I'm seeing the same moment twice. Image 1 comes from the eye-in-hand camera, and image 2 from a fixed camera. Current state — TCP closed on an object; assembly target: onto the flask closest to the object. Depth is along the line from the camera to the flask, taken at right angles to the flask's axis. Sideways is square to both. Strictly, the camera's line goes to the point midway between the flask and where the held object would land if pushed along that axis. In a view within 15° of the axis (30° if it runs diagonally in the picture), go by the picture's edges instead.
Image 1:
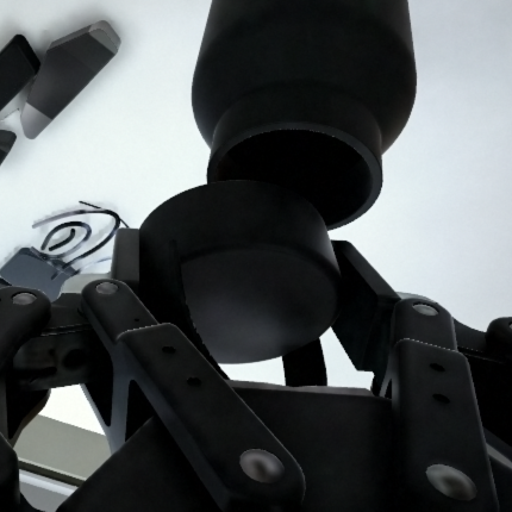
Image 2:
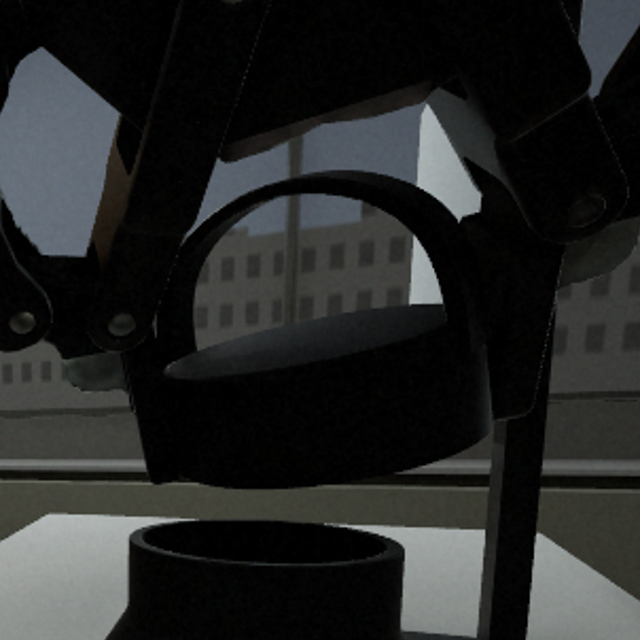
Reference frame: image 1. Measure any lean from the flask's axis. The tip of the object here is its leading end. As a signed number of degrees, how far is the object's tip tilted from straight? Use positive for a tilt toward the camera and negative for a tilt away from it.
-7°

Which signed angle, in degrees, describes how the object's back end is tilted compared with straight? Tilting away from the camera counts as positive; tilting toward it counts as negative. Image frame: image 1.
-7°

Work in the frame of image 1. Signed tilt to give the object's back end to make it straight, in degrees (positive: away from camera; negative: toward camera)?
+7°

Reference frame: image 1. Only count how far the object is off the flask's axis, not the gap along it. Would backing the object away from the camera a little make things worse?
Yes

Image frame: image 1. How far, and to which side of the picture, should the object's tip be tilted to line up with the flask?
12° to the right

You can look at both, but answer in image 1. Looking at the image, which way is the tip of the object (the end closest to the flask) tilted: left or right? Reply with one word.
left

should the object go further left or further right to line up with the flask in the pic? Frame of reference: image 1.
further right

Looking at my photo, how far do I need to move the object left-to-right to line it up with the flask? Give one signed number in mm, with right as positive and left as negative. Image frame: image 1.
+16.4 mm
